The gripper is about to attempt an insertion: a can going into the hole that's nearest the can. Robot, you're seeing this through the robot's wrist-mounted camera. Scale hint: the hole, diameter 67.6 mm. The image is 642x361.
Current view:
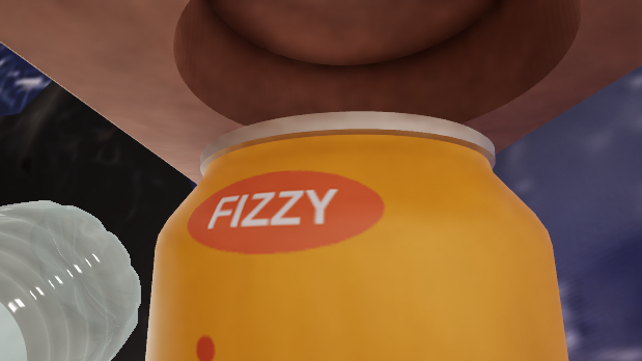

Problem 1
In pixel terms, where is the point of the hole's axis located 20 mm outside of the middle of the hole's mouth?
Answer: (365, 184)
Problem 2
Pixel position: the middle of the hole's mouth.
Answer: (361, 82)
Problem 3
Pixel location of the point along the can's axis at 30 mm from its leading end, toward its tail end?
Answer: (345, 326)
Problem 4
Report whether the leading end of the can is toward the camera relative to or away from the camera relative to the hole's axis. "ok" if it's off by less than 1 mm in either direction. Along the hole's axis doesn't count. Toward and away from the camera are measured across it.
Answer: Away
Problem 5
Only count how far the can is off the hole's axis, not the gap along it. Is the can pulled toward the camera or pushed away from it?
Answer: pushed
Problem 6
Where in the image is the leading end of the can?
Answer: (342, 166)
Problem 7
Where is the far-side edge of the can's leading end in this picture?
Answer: (346, 192)
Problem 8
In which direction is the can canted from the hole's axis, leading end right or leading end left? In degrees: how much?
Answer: Right, 0.1 deg
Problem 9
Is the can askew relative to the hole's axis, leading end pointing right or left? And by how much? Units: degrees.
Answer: Right, 0.1 deg
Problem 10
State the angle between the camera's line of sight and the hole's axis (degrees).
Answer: 61.7 deg
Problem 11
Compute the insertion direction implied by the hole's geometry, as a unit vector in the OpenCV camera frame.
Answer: [0.00, -0.98, 0.22]
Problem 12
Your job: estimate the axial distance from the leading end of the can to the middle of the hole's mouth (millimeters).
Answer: 14.9 mm
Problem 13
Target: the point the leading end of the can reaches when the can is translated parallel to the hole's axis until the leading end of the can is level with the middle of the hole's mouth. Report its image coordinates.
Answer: (340, 97)
